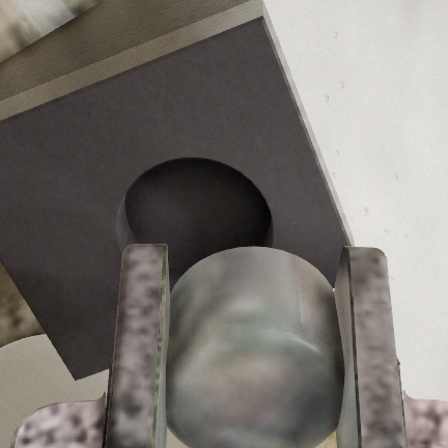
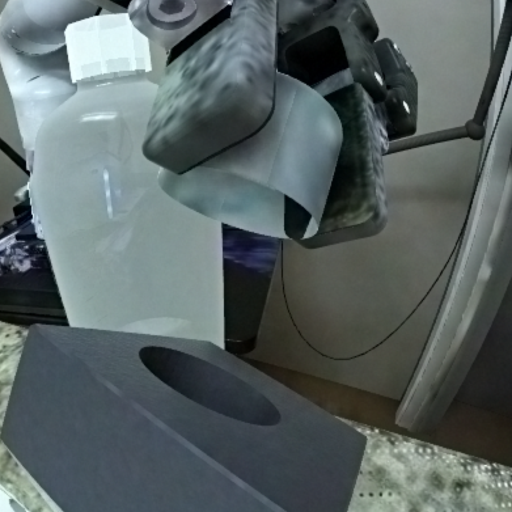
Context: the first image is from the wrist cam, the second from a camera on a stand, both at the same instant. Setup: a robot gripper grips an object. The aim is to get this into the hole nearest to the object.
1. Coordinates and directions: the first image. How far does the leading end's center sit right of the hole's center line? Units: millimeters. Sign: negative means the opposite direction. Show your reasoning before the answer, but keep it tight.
Leading end at x=253, y=318, hole at x=195, y=232
Gap along the axis ≈ 34.0 mm
Pushed straight in, it lands at x=252, y=240
Its miss has a component of 57.7 px right
Scale that way ≈ 4.7 px/mm
Offset = 57.7 / 4.7 = 12.3 mm
Answer: 12.3
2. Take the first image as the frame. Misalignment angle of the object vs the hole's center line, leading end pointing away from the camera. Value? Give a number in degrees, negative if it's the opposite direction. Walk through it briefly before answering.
If it were straight, the object would be seen about 29° from end-on
It's seen about 38° from end-on
Its rear end leans 38 - 29 = 9° away from the camera, so its leading end points toward the camera
Answer: -9
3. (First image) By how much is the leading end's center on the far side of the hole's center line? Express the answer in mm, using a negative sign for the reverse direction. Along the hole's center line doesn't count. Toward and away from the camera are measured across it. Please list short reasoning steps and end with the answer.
The first image: leading end at x=253, y=318, hole at x=195, y=232
The second image: leading end at x=236, y=206, hole at x=211, y=382
Let g be the gap along the axis, d the offset away from the first image's camera, and s the offset to the right in the first image
s ≈ 12.3 mm
In the first image it looks 13.5 mm out along the axis: 0.4 g + 0.91 d - 0.08 s = 13.5
In the second image it looks 31.0 mm out along the axis: 0.97 g + 0.19 d - 0.17 s = 31.0
Solving: g = 33.9 mm, d = 1.0 mm
Answer: 1.0
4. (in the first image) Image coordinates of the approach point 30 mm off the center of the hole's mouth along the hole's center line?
x=185, y=298
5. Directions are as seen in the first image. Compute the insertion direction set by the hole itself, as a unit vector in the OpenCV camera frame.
[-0.07, -0.47, 0.88]
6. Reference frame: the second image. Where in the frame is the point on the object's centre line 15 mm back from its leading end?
x=259, y=140
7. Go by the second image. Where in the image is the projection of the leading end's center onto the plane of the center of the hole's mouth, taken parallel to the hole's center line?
x=161, y=368
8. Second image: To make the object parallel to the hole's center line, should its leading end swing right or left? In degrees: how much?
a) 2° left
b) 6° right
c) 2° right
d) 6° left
d
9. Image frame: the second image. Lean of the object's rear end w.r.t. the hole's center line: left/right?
Left
